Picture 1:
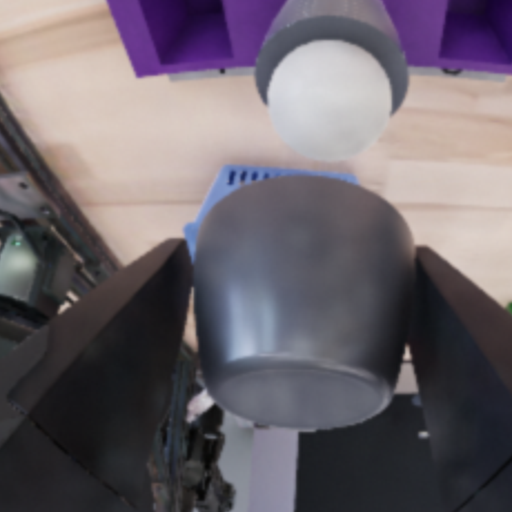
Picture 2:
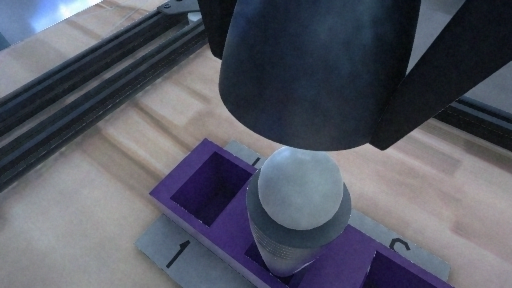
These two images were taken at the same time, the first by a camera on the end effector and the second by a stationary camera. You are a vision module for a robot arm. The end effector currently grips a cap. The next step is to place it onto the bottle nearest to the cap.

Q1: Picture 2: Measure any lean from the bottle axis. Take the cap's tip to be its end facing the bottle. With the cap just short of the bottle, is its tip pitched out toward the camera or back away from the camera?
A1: Out toward the camera
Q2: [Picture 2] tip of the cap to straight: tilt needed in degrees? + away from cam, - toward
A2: +9°
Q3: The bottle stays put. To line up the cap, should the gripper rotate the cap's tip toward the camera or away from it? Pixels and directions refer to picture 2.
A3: Rotate the tip 9° away from the camera.
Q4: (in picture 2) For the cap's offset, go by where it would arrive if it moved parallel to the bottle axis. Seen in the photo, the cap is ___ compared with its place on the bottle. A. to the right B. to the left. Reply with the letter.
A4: B
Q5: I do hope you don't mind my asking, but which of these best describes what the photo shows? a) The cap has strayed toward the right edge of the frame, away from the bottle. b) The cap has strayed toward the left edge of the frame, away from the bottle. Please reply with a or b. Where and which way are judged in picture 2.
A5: b
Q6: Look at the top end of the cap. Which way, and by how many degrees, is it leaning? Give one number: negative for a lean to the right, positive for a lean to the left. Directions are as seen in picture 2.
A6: -6°
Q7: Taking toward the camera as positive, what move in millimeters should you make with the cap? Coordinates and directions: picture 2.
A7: 1.3 mm
